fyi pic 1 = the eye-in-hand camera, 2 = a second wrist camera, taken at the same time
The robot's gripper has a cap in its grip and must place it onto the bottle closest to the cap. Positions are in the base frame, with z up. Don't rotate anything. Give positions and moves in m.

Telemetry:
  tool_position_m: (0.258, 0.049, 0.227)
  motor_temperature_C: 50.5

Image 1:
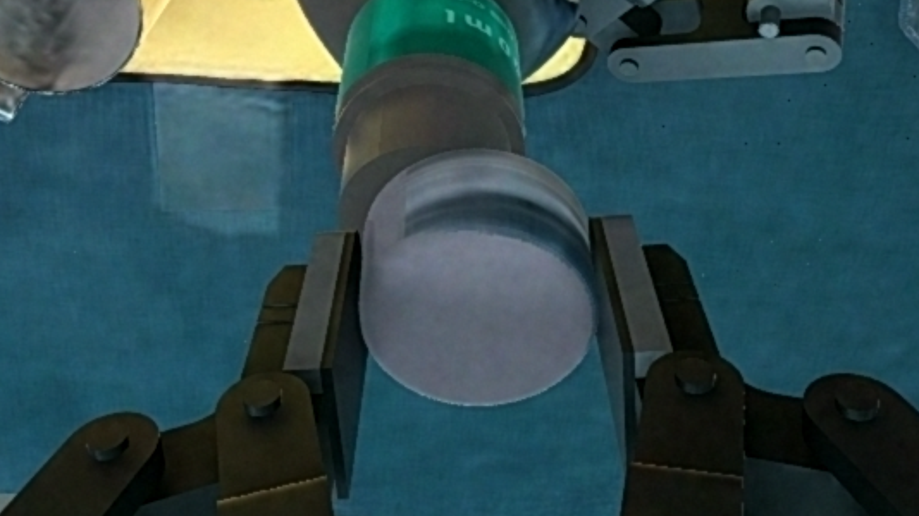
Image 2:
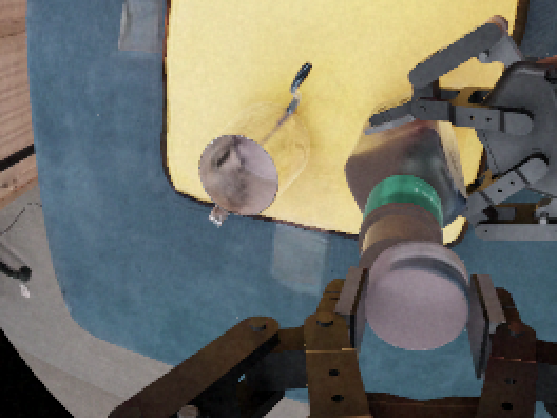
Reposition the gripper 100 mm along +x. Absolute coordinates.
(0.358, 0.049, 0.227)
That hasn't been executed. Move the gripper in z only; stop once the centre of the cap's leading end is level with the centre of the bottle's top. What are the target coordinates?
(0.258, 0.049, 0.224)
